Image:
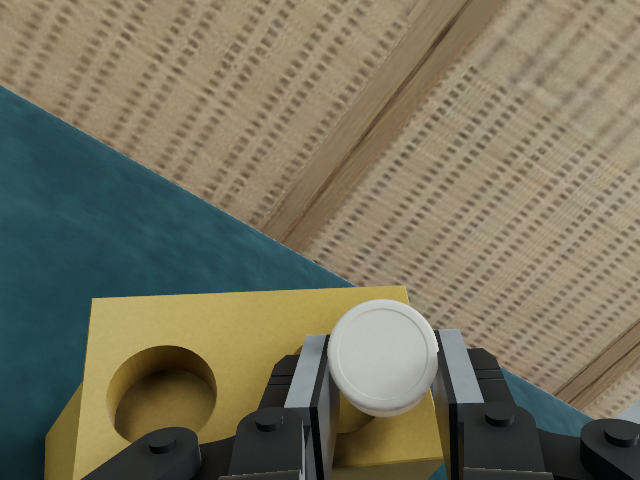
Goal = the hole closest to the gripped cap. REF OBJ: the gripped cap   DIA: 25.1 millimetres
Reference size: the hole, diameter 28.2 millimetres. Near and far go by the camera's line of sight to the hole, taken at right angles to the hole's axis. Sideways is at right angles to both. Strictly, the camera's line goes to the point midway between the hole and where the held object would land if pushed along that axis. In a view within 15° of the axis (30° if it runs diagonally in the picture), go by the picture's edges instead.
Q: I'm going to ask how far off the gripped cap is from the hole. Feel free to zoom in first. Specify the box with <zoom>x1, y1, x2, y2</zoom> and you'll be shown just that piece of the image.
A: <zoom>160, 140, 500, 480</zoom>
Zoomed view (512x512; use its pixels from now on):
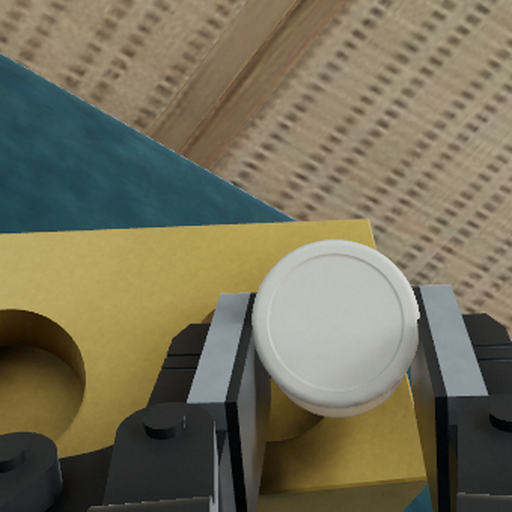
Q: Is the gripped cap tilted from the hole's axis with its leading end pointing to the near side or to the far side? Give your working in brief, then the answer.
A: Leading end at [337, 343]
20 mm back along its center line: [335, 326]
If it were straight, that would be at [363, 289]
The difference has a component of 40.2 px to the near side
At about 5.54 px/mm, that's 40.2 / 5.54 = 7.3 mm
Its tail end leans asin(7.3 / 20) = 21° that way, so its leading end points to the far side
Answer: far side
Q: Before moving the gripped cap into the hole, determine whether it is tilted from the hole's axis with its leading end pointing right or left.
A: right
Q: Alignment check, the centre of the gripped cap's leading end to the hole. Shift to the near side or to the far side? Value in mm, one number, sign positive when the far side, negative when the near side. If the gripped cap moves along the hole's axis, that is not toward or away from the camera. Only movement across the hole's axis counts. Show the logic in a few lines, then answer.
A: Leading end at [337, 343], hole at [264, 364]
Gap along the axis ≈ 9.5 mm
Pushed straight in, it lands at [326, 365]
Its miss has a component of 24.9 px to the far side
Scale that way ≈ 5.0 px/mm
Offset = 24.9 / 5.0 = 5.0 mm
Answer: -5.0
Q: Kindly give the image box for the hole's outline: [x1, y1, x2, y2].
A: [186, 295, 339, 441]
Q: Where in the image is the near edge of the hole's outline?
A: [233, 433]
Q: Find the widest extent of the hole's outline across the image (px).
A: 156 px
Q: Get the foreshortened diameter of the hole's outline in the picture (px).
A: 143 px
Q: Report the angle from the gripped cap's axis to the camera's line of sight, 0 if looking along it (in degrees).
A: 8°
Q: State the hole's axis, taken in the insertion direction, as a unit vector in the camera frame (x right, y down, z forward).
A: [-0.13, 0.60, 0.79]
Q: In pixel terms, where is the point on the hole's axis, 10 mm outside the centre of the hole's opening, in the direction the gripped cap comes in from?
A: [272, 341]
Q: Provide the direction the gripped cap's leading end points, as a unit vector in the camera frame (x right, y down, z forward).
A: [0.11, 0.33, 0.94]
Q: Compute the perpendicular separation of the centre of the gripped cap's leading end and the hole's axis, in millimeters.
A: 11.6 mm
